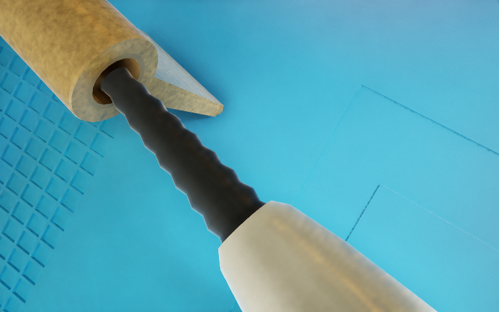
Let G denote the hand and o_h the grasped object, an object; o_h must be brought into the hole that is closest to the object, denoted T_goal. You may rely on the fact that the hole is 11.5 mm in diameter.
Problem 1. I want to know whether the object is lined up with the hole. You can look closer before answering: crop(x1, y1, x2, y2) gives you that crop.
crop(0, 30, 250, 280)
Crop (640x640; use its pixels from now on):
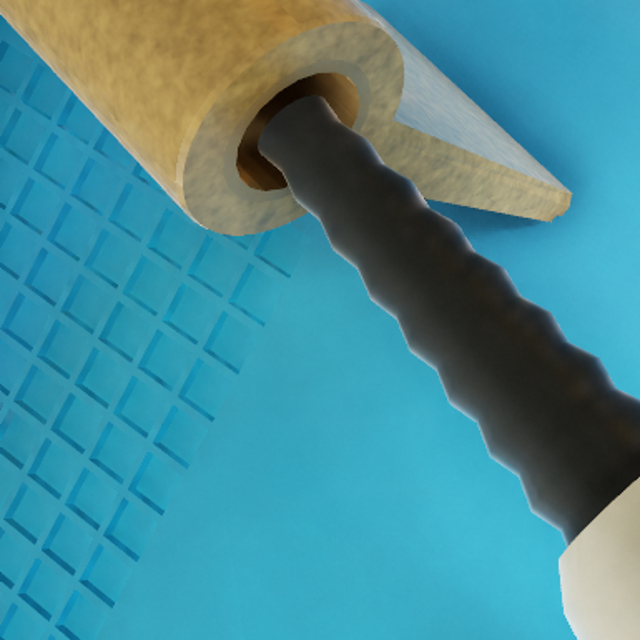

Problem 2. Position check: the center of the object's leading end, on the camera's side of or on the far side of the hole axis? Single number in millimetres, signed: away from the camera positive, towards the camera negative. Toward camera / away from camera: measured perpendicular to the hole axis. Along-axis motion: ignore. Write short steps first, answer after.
Leading end at [292, 126], hole at [299, 132]
Gap along the axis ≈ 1.1 mm
Pushed straight in, it lands at [283, 117]
Its miss has a component of 21.9 px towards the camera
Scale that way ≈ 7.48 px/mm
Offset = 21.9 / 7.48 = 2.9 mm
Answer: -2.9

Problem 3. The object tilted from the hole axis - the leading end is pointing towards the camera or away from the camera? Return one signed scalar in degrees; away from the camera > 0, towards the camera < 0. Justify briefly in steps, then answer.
Leading end at [292, 126]
30 mm back along its center line: [553, 416]
If it were straight, that would be at [559, 393]
The difference has a component of 14.8 px away from the camera
At about 4.21 px/mm, that's 14.8 / 4.21 = 3.5 mm
Its rear end leans asin(3.5 / 30) = 7° that way, so its leading end points towards the camera
Answer: -7

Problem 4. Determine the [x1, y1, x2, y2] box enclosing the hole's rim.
[236, 72, 358, 191]

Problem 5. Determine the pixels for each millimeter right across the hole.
12.8

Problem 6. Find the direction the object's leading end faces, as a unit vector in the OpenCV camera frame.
[-0.67, -0.72, 0.19]

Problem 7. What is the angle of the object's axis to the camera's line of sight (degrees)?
63°

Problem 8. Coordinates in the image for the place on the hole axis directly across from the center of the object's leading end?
[308, 141]
